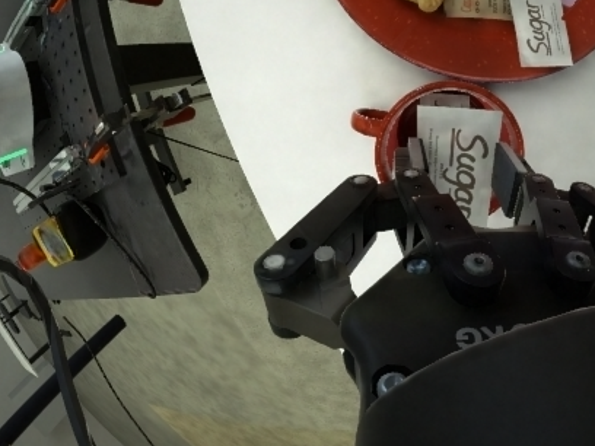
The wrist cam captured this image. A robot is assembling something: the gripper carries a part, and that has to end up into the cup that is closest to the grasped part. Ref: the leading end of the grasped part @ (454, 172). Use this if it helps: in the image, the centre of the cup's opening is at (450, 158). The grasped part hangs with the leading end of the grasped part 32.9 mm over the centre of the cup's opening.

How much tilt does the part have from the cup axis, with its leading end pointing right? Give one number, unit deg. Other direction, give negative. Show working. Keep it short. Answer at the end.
Leading end at (454, 172)
10 mm back along its center line: (456, 178)
If it were straight, that would be at (455, 179)
The difference has a component of 0.9 px right
At about 2.12 px/mm, that's 0.9 / 2.12 = 0.4 mm
Its back end leans asin(0.4 / 10) = 2° that way, so its leading end points left
=> -2
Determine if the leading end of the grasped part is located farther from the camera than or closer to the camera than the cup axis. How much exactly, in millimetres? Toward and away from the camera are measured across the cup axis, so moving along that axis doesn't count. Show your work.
Leading end at (454, 172), cup at (450, 158)
Gap along the axis ≈ 32.9 mm
Pushed straight in, it lands at (450, 155)
Its miss has a component of 2.9 px closer to the camera
Scale that way ≈ 1.64 px/mm
Offset = 2.9 / 1.64 = 1.8 mm
=> 1.8 mm closer
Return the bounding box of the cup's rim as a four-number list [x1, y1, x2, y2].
[380, 87, 519, 222]
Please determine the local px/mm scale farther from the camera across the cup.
1.6
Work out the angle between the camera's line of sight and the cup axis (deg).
16
